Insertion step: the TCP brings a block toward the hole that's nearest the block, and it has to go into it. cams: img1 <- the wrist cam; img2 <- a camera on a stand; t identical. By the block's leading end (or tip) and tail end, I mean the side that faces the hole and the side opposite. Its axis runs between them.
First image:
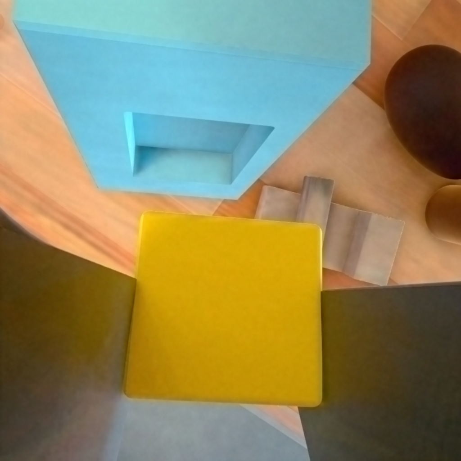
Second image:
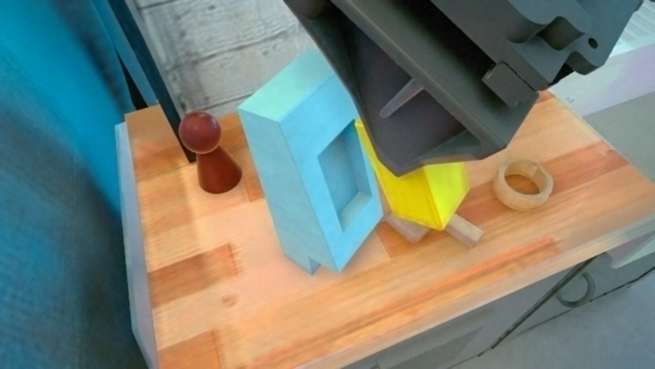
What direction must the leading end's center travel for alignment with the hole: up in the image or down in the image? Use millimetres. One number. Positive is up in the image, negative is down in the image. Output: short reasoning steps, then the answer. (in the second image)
Leading end at (391, 153), hole at (348, 179)
Gap along the axis ≈ 28.0 mm
Pushed straight in, it lands at (345, 138)
Its miss has a component of 37.3 px up in the image
Scale that way ≈ 1.88 px/mm
Offset = 37.3 / 1.88 = 19.8 mm
So: -19.8

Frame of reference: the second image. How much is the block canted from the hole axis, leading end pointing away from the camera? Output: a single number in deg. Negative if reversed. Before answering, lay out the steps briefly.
Leading end at (391, 153)
20 mm back along its center line: (428, 161)
If it were straight, that would be at (429, 166)
The difference has a component of 2.5 px toward the camera
At about 0.85 px/mm, that's 2.5 / 0.85 = 2.9 mm
Its tail end leans asin(2.9 / 20) = 8° that way, so its leading end points away from the camera
So: +8

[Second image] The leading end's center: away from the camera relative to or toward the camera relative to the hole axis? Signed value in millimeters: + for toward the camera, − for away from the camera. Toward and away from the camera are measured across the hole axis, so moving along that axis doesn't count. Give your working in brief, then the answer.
The second image: leading end at (391, 153), hole at (348, 179)
The first image: leading end at (216, 259), hole at (189, 156)
Let g be the gap along the axis, d the offset away from the second image's camera, and s the offset downward in the second image
s ≈ -19.8 mm
In the second image it looks 14.6 mm out along the axis: 0.85 g + 0.52 d + 0.03 s = 14.6
In the first image it looks 7.1 mm across the axis (right is positive): 0.56 d - 0.83 s = 7.1
Solving: g = 28.1 mm, d = -16.7 mm
So: +16.7

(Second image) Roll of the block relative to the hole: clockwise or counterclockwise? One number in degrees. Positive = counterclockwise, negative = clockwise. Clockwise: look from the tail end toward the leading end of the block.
+3

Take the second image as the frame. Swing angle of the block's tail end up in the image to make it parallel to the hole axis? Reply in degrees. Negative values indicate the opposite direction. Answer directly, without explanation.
-5

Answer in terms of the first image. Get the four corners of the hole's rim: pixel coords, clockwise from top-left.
(123, 111), (275, 126), (230, 185), (132, 176)

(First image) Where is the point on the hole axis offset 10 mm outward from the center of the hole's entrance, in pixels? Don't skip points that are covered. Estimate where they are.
(187, 194)

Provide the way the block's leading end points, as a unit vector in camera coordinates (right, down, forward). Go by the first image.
[0.05, -0.96, 0.29]

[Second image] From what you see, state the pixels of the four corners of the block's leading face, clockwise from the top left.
(390, 82), (421, 177), (393, 215), (352, 123)

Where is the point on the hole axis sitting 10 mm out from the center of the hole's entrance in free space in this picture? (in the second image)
(363, 185)

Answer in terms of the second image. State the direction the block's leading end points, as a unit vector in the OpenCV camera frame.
[-0.70, -0.22, 0.68]

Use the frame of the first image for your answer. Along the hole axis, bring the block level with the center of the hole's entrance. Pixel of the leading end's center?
(224, 130)

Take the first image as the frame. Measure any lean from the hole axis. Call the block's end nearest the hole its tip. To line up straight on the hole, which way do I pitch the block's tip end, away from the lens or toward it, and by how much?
Toward the lens, 10°

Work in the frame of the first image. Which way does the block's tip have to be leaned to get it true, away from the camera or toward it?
Toward
